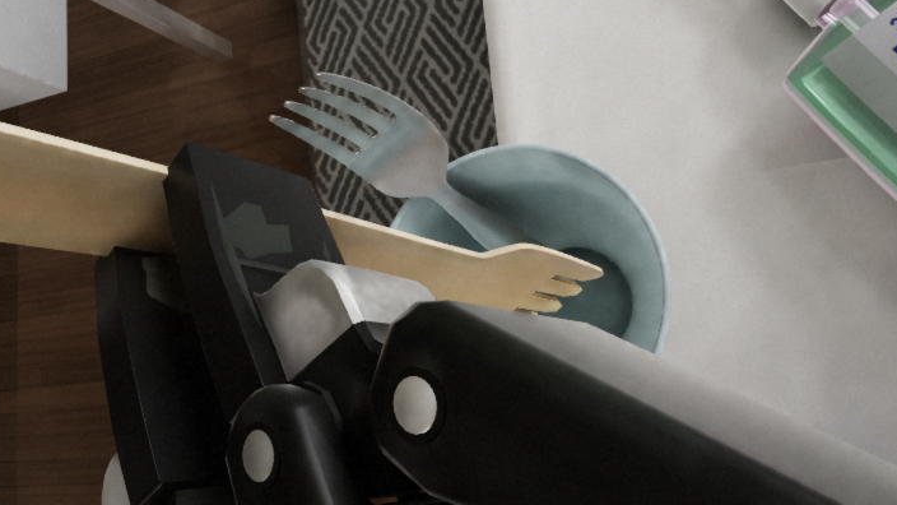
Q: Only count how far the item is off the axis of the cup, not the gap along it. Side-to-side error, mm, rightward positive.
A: 17 mm
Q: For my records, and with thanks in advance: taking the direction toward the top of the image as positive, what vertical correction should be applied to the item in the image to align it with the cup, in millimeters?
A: +3 mm
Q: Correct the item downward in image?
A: No
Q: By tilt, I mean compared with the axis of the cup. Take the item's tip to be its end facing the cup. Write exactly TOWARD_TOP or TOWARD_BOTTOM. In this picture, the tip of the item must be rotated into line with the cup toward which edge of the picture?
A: TOWARD_TOP
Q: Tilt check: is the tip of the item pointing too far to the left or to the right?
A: right
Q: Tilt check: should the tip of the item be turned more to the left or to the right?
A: left
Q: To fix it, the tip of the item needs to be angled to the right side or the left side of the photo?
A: It needs to be angled to the left side.
